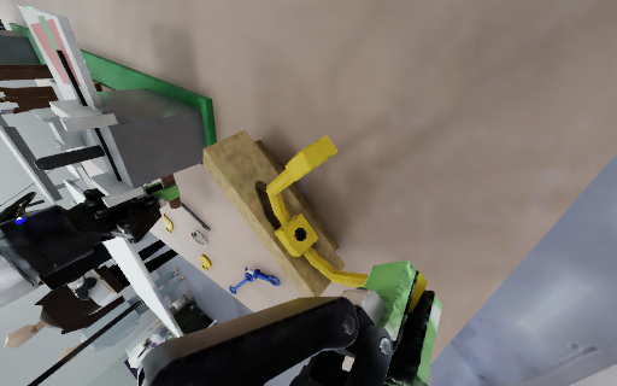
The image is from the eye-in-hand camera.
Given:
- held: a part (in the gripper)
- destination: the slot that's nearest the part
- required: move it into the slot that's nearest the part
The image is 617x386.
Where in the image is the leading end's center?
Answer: (292, 235)
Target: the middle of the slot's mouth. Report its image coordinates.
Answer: (285, 220)
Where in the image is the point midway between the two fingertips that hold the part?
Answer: (404, 284)
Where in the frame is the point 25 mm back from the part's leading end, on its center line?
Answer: (305, 233)
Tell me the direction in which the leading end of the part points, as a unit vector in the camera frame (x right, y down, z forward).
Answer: [-0.45, 0.24, 0.86]
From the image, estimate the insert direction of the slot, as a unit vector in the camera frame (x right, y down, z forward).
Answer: [-0.43, 0.27, 0.86]
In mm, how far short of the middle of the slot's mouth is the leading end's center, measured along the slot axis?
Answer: Can't tell exactly from this far: about 0 to 15 mm. A closer look would help.
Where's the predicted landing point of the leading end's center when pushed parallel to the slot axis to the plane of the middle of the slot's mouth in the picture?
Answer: (292, 235)
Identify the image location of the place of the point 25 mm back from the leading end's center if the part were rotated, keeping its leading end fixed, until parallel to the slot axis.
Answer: (304, 232)
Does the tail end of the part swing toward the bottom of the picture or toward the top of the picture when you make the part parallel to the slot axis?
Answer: up
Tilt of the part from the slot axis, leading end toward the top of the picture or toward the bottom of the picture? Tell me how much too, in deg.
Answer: 2° up
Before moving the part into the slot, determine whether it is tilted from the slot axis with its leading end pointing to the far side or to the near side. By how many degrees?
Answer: 0°
